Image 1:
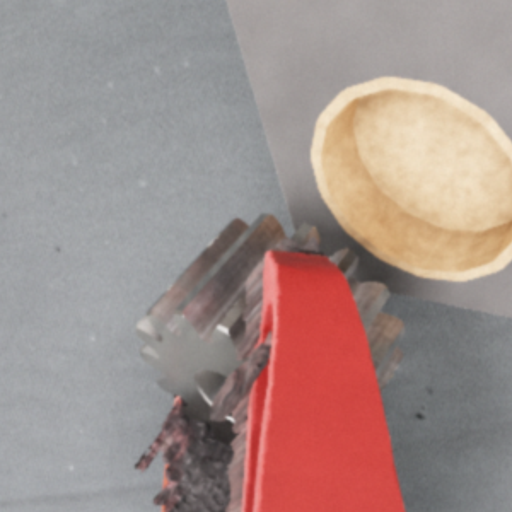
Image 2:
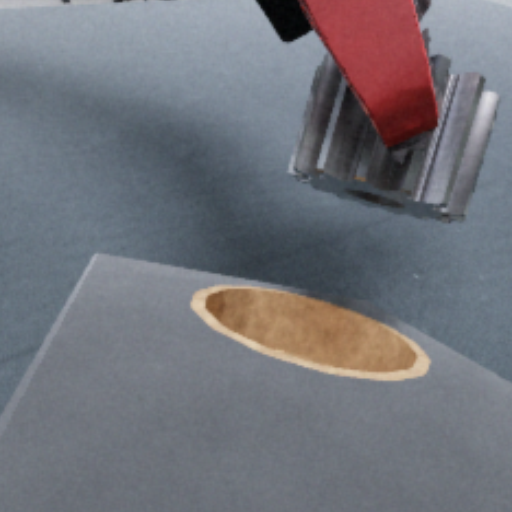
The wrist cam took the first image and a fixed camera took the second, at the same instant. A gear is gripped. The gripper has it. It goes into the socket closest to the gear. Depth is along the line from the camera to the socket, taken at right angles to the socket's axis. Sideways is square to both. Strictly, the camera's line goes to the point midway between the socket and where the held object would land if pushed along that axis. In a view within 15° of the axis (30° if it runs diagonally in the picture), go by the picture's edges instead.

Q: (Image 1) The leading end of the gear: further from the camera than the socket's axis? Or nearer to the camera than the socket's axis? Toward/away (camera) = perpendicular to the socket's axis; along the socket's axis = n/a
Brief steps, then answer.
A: Image 1: leading end at [306, 301], socket at [417, 187]
Image 2: leading end at [373, 198], socket at [311, 322]
Let g be the gap along the axis, d the offset away from image 1's camera, and s the offset to the right in image 1
s ≈ -4.3 mm
In image 1 it looks 29.8 mm out along the axis: 0.67 g + 0.75 d + 0.02 s = 29.8
In image 2 it looks 31.6 mm out along the axis: 0.97 g + 0.26 d + 0.04 s = 31.6
Solving: g = 29.0 mm, d = 13.9 mm
=> further

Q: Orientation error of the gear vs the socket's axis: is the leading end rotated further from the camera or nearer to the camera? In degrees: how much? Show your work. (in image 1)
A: If it were straight, the gear would be seen about 55° from end-on
It's seen about 57° from end-on
Its tail end leans 57 - 55 = 2° further from the camera, so its leading end points nearer to the camera
=> nearer, 2°

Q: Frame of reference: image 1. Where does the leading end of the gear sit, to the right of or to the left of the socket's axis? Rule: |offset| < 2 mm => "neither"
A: left

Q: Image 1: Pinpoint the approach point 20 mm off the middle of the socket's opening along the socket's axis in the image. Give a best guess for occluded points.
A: [375, 246]

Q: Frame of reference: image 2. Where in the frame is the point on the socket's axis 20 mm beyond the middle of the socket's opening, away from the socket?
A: [337, 229]

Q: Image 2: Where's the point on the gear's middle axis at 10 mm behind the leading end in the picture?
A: [385, 157]

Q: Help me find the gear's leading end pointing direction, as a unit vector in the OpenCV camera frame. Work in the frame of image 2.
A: [-0.28, 0.96, 0.04]

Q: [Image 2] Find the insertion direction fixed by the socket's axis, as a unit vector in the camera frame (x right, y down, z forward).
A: [-0.26, 0.96, 0.07]

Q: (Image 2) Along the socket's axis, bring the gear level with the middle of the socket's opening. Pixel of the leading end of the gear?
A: [340, 315]

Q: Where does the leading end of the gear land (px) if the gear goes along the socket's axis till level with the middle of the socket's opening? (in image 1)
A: [372, 213]

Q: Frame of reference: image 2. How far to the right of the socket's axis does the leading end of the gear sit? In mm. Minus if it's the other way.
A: +5.8

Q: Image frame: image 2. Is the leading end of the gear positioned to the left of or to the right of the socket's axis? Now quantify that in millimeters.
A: right, 5.8 mm

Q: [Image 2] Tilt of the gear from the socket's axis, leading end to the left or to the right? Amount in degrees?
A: left, 1°
